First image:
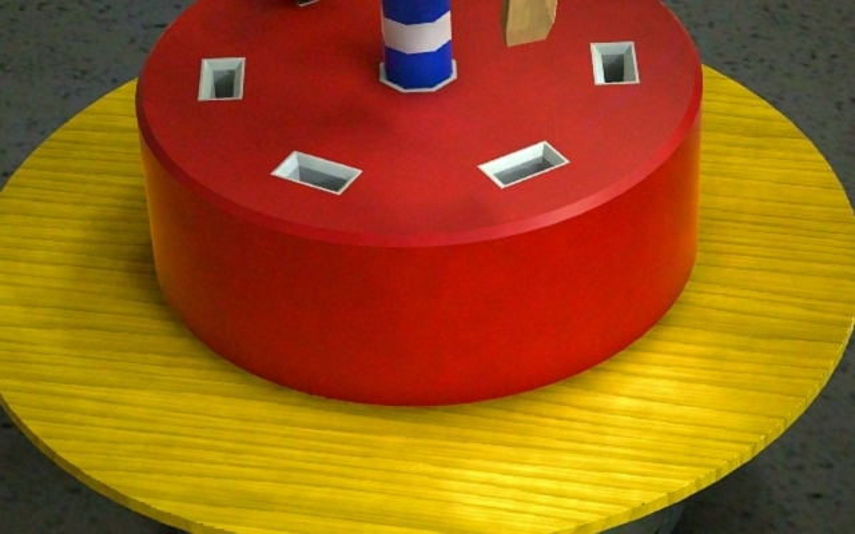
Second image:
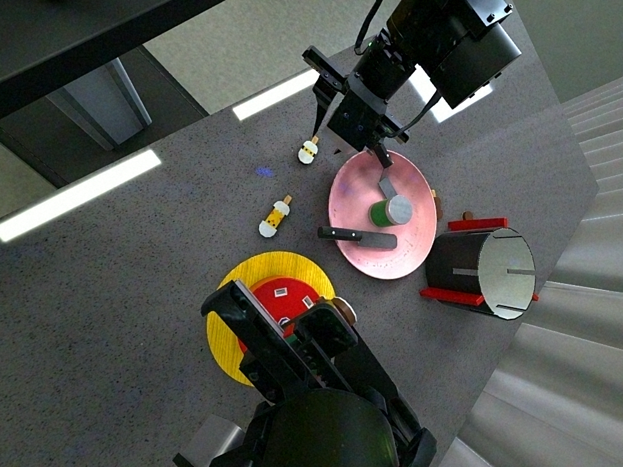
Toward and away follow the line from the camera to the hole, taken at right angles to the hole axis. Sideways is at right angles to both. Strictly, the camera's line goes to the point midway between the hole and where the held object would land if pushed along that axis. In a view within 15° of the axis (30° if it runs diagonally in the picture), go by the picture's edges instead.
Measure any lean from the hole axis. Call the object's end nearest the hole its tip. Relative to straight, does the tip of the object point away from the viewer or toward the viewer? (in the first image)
away

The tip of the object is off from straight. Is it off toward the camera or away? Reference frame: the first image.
away

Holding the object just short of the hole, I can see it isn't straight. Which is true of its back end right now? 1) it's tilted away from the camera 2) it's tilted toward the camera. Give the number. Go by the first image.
2

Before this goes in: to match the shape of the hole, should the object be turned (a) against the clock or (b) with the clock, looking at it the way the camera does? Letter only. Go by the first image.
a

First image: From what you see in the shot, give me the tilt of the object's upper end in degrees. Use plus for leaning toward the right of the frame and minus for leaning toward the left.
6°

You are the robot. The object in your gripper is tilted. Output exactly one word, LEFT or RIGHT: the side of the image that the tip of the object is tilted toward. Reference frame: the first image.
LEFT

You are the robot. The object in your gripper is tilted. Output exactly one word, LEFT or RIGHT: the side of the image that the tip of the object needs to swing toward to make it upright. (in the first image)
RIGHT
